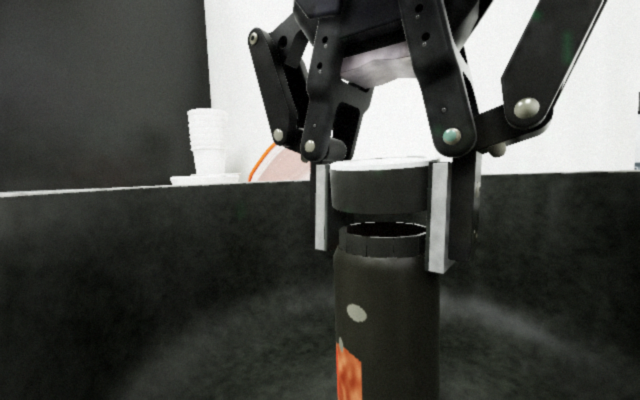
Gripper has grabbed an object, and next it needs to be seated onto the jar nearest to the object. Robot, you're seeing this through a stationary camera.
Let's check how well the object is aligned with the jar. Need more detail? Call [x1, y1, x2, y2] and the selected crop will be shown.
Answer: [320, 120, 510, 310]
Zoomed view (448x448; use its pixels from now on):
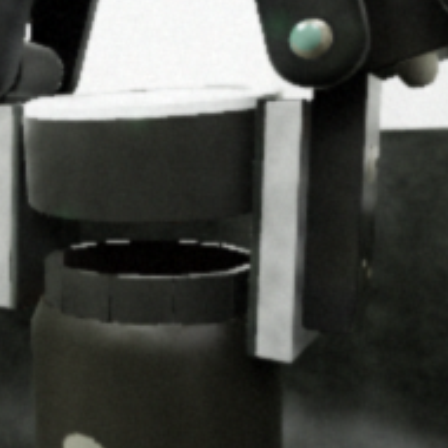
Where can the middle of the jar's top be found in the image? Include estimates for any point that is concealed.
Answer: [150, 256]
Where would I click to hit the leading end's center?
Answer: [151, 195]
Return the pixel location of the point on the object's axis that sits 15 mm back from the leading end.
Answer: [148, 105]
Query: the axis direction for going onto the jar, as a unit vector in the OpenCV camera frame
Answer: [0.03, 1.00, 0.08]
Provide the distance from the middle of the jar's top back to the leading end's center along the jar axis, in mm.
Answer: 10.3 mm
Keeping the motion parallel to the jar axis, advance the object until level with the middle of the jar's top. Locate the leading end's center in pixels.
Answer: [152, 256]
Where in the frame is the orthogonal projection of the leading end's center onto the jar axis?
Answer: [149, 195]
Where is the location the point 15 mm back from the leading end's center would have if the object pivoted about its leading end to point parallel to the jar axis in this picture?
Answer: [150, 105]
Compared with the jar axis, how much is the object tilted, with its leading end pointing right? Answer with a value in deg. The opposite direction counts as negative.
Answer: 1
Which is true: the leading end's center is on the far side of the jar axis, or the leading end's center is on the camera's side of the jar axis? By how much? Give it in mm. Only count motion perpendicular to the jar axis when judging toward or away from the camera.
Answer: Far side, 0.1 mm
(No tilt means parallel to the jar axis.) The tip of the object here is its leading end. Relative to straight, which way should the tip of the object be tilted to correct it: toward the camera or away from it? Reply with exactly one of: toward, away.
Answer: toward
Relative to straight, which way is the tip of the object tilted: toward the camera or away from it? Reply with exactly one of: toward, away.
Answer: away
